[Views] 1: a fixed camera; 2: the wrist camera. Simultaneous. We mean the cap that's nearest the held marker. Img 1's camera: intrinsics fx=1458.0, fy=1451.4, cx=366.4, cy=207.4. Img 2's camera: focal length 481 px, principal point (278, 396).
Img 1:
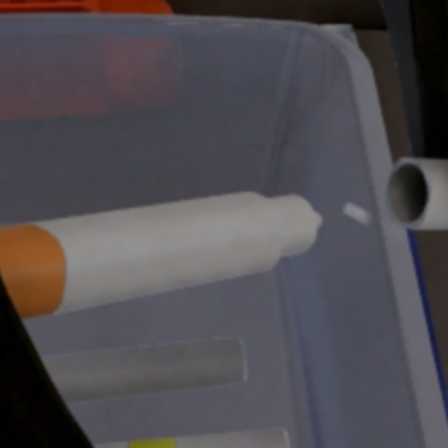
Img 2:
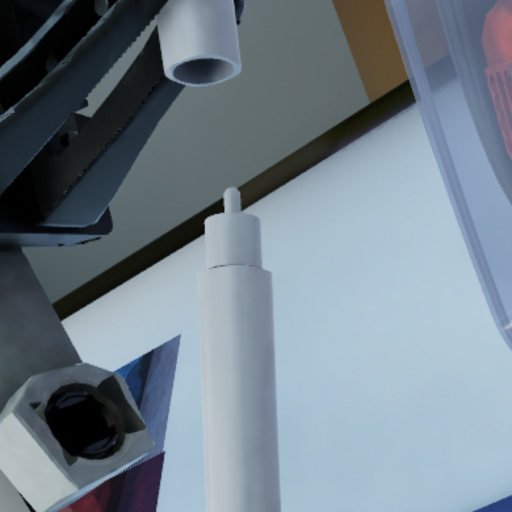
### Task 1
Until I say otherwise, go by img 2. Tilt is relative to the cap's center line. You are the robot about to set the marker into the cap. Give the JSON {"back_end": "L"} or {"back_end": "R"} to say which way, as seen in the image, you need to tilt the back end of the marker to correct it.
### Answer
{"back_end": "R"}

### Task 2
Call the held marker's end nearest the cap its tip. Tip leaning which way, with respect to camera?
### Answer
Away from the camera.

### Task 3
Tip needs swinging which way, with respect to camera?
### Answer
Toward the camera.

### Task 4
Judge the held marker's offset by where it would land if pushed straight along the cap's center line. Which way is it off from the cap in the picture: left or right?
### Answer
Right

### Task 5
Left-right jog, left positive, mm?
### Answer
2 mm

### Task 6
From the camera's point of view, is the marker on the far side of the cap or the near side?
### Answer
The near side

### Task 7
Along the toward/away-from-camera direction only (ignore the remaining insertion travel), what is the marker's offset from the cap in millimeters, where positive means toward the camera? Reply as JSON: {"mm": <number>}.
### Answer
{"mm": 4}

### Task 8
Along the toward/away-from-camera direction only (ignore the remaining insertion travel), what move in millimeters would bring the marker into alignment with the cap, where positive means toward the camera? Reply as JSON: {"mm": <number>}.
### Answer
{"mm": -4}
